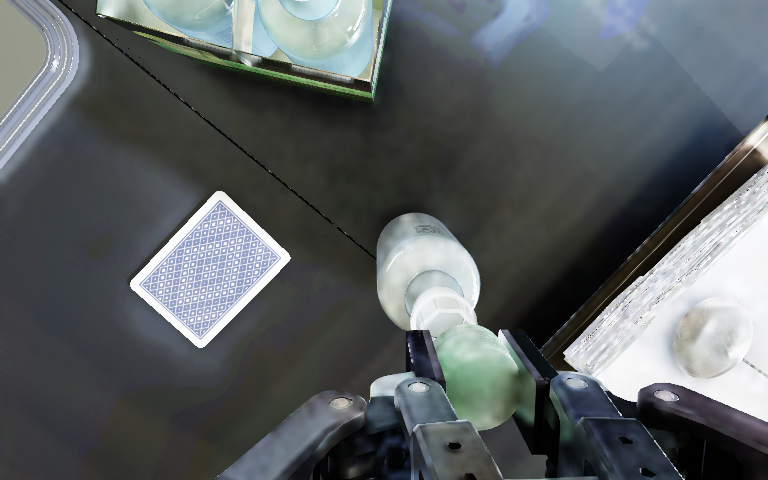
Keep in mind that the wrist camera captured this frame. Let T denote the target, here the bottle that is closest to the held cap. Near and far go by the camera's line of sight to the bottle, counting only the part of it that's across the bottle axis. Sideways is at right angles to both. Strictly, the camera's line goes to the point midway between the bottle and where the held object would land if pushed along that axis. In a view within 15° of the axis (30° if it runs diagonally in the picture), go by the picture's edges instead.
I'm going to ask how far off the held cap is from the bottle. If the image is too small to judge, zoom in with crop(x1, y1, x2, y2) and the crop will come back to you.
crop(380, 270, 540, 430)
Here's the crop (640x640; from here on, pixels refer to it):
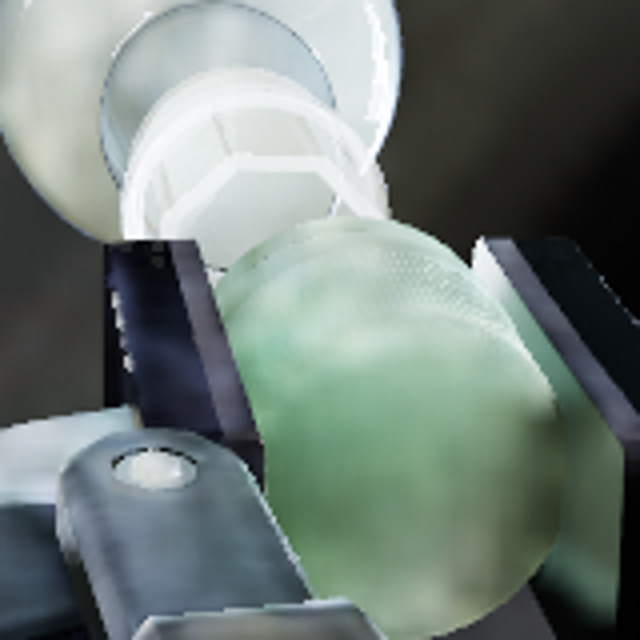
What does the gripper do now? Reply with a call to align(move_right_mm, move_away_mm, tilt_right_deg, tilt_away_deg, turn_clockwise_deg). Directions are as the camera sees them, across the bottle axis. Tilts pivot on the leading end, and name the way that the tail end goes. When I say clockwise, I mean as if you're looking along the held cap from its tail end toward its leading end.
align(-2.3, -4.1, -1, -3, 0)
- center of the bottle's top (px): (271,263)
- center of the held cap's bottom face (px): (342,364)
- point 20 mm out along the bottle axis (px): (307,355)
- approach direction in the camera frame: [-0.02, -0.17, 0.99]
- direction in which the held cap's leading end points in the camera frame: [-0.05, -0.20, 0.98]
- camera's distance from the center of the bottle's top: 18.3 cm
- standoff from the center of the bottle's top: 15 mm
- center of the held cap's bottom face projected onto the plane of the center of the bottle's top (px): (313,295)
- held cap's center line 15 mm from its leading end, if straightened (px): (378,447)
